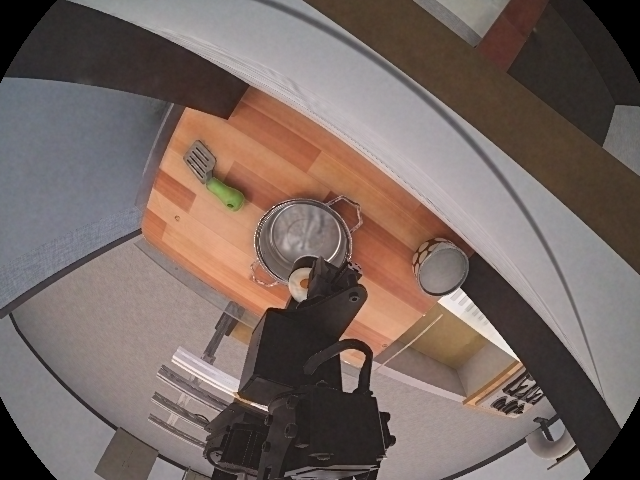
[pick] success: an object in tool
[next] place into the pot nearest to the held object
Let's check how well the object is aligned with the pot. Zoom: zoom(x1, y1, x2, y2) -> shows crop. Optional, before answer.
zoom(210, 150, 400, 340)
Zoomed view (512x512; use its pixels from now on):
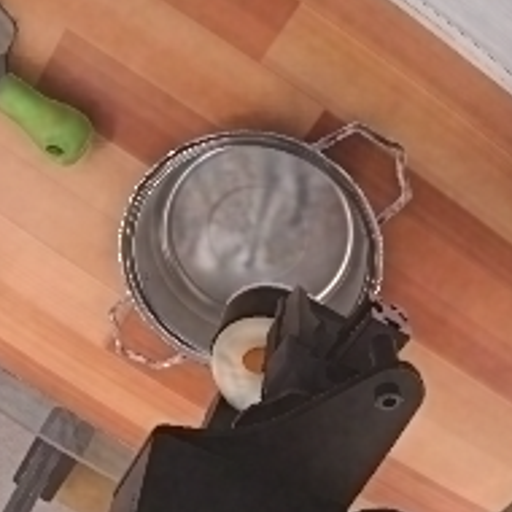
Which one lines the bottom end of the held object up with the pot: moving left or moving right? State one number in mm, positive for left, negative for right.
16.1
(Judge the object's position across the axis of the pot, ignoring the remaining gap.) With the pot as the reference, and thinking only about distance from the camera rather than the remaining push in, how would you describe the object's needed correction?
Closer to the camera
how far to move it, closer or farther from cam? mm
closer, 2.2 mm
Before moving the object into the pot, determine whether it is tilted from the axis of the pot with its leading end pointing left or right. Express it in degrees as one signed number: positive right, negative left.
0
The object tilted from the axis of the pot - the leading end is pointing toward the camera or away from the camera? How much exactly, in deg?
toward, 1 deg
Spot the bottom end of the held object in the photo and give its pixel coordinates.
[280, 330]
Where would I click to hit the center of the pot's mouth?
[247, 263]
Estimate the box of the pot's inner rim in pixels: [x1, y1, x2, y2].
[122, 134, 379, 372]
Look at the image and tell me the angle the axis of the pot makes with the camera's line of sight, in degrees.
25 deg
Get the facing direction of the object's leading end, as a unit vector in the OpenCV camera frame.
[0.07, -0.39, 0.92]
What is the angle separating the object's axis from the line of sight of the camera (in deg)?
31 deg
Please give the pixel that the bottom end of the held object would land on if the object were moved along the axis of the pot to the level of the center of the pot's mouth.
[289, 279]
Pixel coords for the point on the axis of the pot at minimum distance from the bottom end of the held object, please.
[232, 312]
